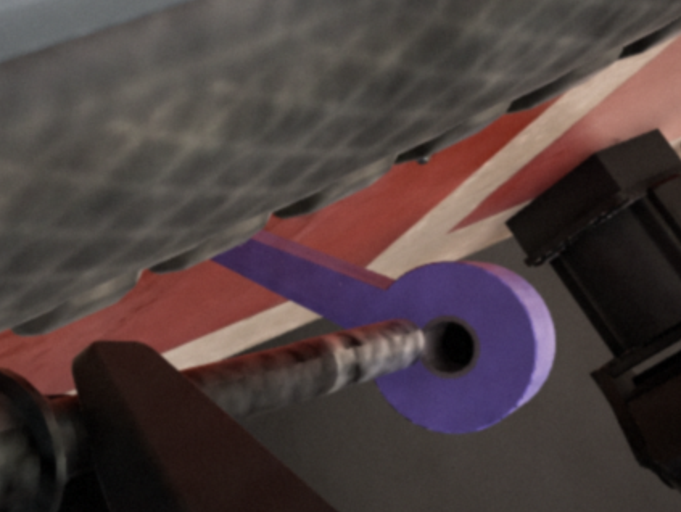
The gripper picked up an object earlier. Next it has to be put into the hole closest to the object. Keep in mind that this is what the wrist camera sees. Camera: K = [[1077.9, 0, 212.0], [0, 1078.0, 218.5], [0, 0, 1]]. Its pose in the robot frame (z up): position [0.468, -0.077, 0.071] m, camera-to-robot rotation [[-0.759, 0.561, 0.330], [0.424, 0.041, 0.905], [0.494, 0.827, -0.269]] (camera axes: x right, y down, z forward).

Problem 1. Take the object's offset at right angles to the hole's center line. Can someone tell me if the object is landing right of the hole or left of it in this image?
It's landing left of it.

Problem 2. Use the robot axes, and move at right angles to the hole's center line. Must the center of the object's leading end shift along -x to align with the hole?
yes

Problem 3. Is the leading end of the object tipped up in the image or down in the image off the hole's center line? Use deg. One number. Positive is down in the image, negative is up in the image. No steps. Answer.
-2.9

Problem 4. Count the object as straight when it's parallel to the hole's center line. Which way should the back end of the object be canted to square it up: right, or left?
It should be canted right.

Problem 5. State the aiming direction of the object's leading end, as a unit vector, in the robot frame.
[-0.14, 0.99, 0.03]

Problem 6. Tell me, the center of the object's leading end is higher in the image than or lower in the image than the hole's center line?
higher

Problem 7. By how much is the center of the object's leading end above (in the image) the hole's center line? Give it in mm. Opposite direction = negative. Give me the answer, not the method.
2

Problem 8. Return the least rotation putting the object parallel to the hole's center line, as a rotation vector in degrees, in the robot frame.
[-2, 0, -8]

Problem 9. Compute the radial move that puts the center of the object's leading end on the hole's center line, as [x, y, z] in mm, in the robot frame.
[-2.8, 0.0, 4.0]

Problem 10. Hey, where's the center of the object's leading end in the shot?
(404, 342)

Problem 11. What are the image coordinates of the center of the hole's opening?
(448, 347)

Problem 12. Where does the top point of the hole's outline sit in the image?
(447, 320)

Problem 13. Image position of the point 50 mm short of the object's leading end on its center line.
(273, 378)

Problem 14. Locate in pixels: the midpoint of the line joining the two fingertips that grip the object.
(73, 378)

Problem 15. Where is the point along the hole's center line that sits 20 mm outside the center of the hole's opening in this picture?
(423, 354)

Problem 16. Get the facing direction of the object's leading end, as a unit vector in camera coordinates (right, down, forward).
[0.54, -0.01, 0.84]

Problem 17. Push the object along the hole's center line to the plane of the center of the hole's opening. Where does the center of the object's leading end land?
(425, 337)
